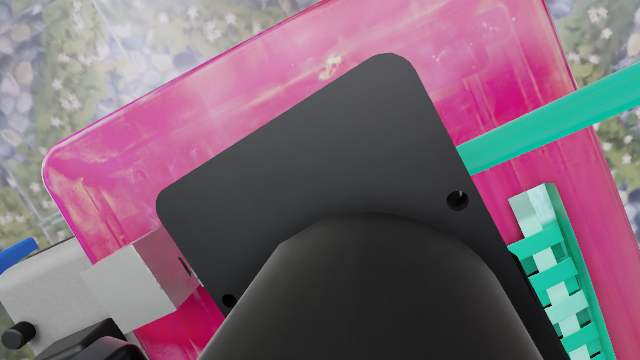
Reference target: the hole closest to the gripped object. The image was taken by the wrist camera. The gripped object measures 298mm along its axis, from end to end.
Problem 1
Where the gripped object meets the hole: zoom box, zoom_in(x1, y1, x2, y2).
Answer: zoom_in(140, 240, 240, 340)
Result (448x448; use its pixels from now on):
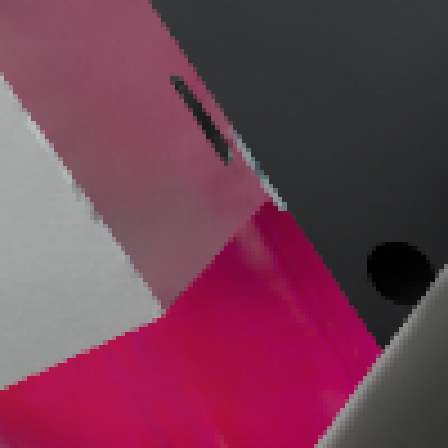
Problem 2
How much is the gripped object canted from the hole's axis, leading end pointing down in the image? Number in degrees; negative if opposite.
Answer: -1
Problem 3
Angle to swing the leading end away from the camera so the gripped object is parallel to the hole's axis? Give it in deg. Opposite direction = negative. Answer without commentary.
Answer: -10
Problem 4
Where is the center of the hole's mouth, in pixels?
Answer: [201, 119]
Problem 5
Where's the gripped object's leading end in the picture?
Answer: [253, 170]
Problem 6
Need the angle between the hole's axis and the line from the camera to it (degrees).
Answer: 49 degrees
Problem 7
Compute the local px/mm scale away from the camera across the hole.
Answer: 4.6
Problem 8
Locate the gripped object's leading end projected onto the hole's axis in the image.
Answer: [234, 102]
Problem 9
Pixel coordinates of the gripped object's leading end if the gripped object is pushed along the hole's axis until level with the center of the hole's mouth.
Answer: [220, 186]
